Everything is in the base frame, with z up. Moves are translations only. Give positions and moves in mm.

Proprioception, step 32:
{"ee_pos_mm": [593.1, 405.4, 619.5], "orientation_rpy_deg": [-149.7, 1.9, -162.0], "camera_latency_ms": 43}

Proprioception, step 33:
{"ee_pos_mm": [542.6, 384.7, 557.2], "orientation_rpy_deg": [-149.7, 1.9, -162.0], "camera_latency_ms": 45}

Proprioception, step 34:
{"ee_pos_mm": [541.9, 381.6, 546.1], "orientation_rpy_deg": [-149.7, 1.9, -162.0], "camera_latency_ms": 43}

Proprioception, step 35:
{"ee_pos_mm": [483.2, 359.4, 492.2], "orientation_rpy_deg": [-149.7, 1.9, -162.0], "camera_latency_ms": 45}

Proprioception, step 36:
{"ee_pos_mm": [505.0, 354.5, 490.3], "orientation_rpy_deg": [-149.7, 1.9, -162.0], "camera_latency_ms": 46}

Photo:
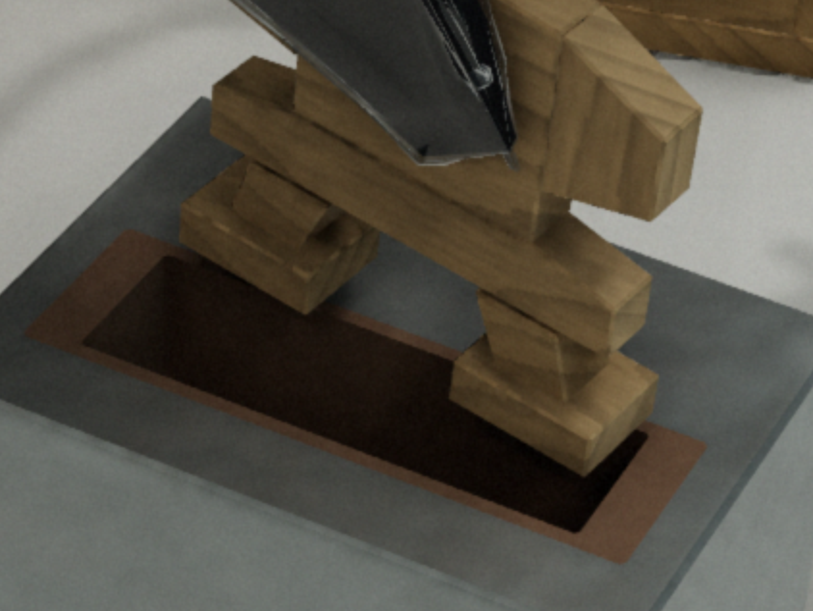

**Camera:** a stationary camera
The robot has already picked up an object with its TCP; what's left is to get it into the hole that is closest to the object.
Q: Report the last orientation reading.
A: [-149.7, 1.9, -162.0]
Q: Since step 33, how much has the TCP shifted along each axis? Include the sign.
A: [-37.6, -30.2, -66.9]
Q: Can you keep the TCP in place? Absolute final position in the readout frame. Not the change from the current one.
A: [505.0, 354.5, 490.3]
